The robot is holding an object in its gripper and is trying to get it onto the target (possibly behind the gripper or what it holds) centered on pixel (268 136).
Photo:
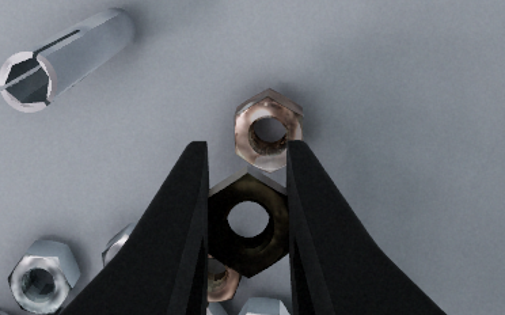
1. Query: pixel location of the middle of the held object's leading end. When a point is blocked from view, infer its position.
(248, 213)
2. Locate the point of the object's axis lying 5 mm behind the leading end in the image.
(248, 222)
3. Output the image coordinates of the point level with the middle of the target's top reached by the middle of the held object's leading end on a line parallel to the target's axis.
(259, 151)
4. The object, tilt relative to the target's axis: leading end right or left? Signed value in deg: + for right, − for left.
-4
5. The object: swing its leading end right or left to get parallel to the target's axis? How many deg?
4 deg right
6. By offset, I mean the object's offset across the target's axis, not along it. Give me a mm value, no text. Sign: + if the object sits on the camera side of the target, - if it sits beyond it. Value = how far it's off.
-4
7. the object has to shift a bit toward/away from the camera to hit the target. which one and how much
toward, 4 mm
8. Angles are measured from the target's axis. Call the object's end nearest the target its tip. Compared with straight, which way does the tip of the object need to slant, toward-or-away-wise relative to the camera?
Toward the camera
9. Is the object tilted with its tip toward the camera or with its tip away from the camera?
It's tilted 13° with its tip away from the camera.
